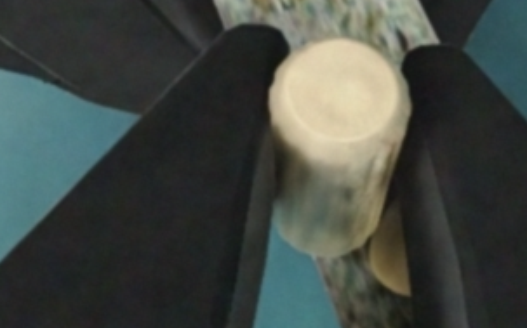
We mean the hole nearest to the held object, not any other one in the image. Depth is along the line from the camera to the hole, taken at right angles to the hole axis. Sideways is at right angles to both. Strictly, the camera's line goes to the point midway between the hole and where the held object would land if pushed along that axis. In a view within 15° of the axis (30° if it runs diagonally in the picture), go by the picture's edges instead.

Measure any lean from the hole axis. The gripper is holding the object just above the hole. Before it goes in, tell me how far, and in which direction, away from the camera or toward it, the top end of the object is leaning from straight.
11 degrees, toward the camera
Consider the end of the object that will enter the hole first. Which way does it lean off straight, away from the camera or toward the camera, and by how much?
Away from the camera, 11°
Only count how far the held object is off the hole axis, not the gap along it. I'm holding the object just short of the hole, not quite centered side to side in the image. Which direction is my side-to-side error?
Leftward.
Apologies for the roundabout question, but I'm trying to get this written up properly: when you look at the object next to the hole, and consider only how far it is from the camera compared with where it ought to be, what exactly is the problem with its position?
It's too far from the camera
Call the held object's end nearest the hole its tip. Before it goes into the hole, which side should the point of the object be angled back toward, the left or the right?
It should be angled back toward the right.
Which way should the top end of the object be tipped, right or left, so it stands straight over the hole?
It should be tipped left.
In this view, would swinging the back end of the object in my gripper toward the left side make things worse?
No
